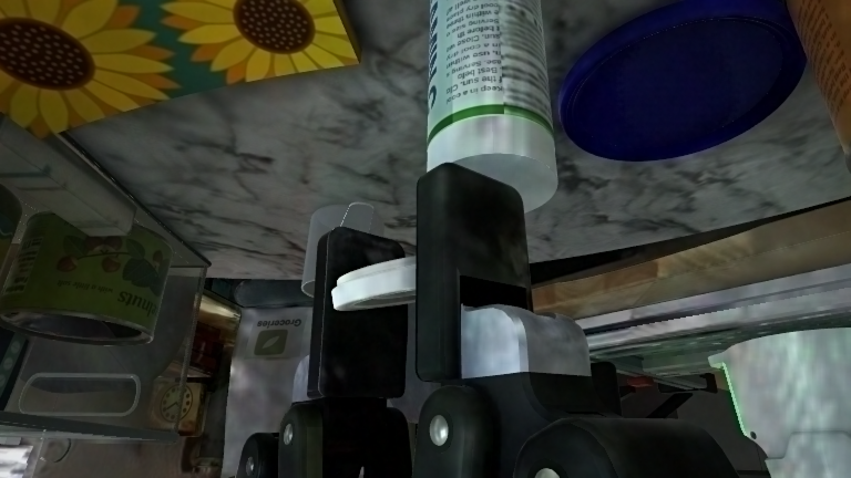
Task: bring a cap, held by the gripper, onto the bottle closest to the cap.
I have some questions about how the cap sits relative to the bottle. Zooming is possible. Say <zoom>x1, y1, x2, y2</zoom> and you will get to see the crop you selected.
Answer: <zoom>210, 0, 630, 420</zoom>
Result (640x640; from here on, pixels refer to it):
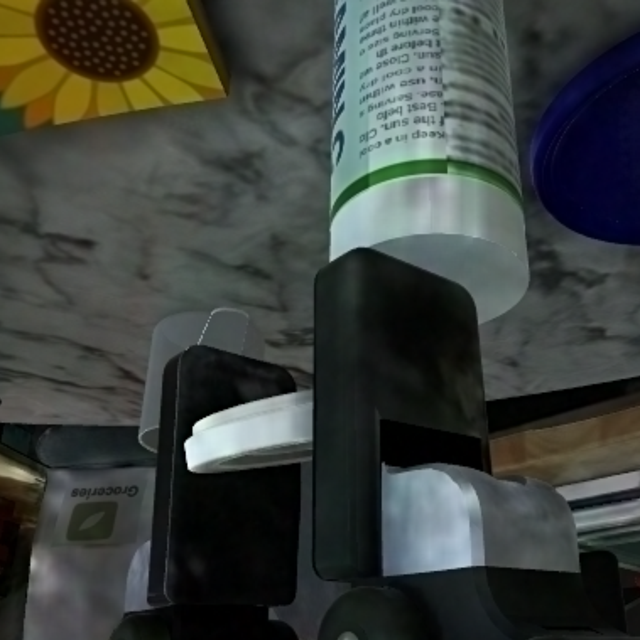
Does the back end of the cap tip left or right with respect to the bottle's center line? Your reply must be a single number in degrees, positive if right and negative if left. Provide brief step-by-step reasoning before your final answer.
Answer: Leading end at [307, 408]
10 mm back along its center line: [320, 481]
If it were straight, that would be at [305, 479]
The difference has a component of 13.8 px right
At about 7.53 px/mm, that's 13.8 / 7.53 = 1.8 mm
Its back end leans asin(1.8 / 10) = 10° that way, so its leading end points left
Final answer: 10
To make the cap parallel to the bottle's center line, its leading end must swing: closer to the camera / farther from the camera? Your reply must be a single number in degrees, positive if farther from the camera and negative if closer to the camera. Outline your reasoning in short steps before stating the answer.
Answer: If it were straight, the cap would be seen about 69° from end-on
It's seen about 82° from end-on
Its back end leans 82 - 69 = 13° farther from the camera, so its leading end points closer to the camera
Final answer: 13
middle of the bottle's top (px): [428, 290]
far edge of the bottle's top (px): [422, 334]
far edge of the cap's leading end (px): [311, 422]
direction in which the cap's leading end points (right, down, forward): [-0.18, -0.96, 0.19]
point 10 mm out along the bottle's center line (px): [431, 351]
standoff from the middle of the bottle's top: 19.0 mm
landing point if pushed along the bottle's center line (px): [310, 287]
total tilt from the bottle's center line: 17°
